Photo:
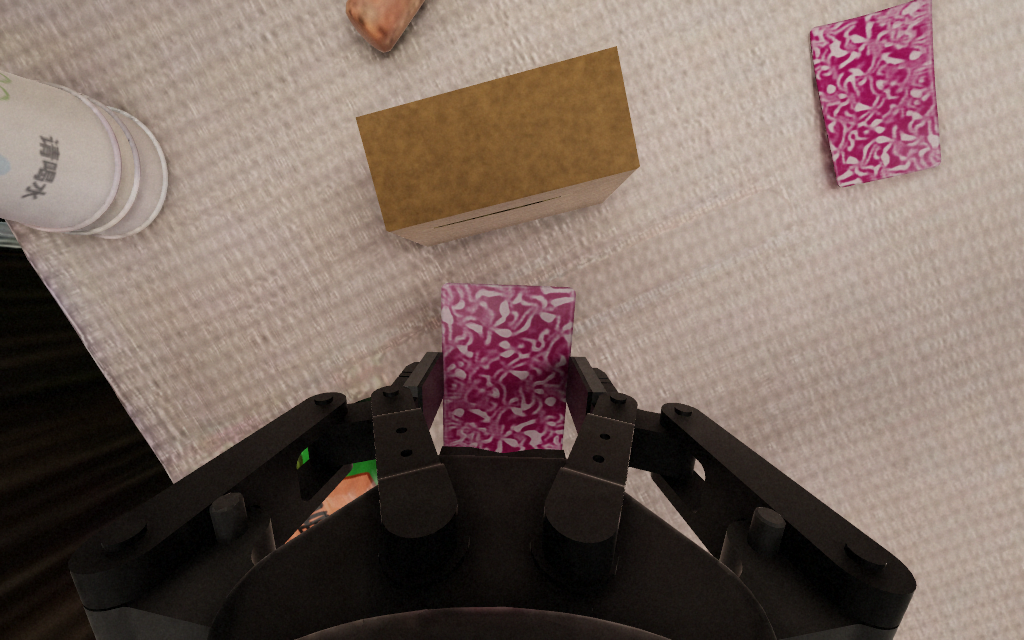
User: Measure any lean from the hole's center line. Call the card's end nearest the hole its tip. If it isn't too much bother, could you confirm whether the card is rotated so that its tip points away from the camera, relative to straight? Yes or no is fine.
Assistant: No
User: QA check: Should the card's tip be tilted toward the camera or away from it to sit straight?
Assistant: The tip should be tilted 10° away from the camera.
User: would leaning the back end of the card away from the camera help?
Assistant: no
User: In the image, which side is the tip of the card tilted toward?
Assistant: Right
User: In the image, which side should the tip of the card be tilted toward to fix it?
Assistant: Left
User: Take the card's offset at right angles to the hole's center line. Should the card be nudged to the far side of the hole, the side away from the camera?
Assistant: Yes
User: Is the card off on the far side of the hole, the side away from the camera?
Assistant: No
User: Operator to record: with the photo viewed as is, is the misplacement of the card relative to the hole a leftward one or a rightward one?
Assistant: Leftward
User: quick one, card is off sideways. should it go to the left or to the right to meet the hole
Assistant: to the right
